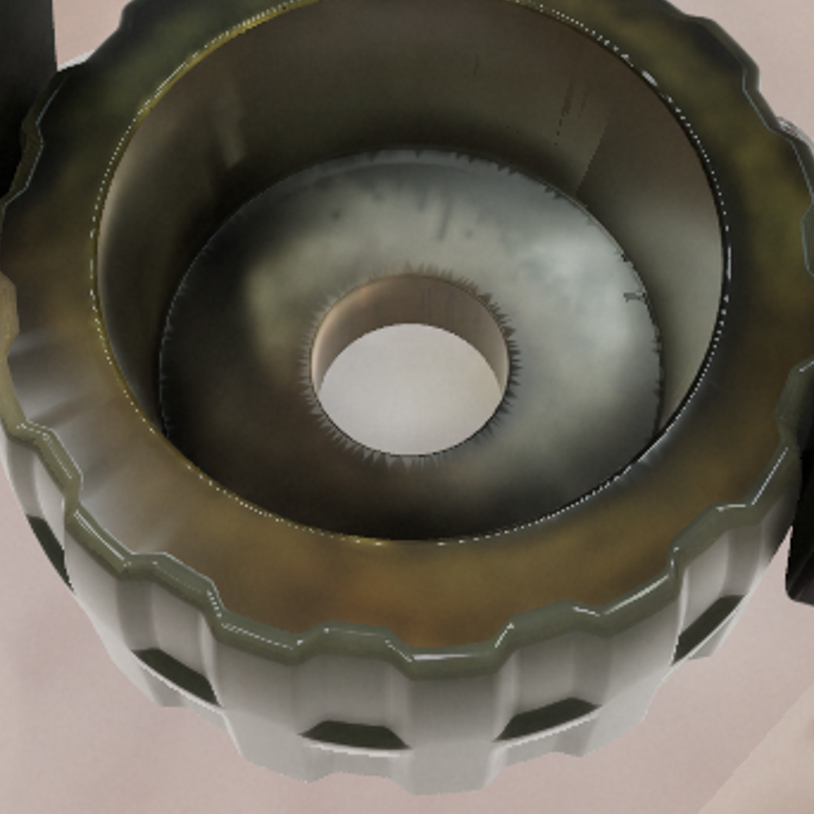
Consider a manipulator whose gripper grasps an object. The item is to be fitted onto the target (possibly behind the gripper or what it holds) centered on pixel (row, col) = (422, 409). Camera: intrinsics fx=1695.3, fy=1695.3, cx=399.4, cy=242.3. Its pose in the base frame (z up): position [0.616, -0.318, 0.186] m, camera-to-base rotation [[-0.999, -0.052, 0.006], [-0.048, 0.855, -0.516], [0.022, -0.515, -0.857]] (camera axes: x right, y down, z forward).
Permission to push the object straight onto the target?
No. Tilt the object's back end 3° farther from the camera, pivoting on its leading end. Then slide it straight on.

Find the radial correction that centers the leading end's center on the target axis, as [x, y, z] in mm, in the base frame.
[0.0, -0.5, 0.0]
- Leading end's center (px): [410, 412]
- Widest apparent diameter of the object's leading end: 749 px
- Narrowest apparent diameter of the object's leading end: 694 px
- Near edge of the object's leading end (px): [386, 798]
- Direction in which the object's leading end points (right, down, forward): [0.01, 0.48, 0.88]
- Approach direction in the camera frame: [-0.02, 0.52, 0.86]
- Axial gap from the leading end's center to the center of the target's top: 3.0 mm
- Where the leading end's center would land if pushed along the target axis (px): [409, 427]
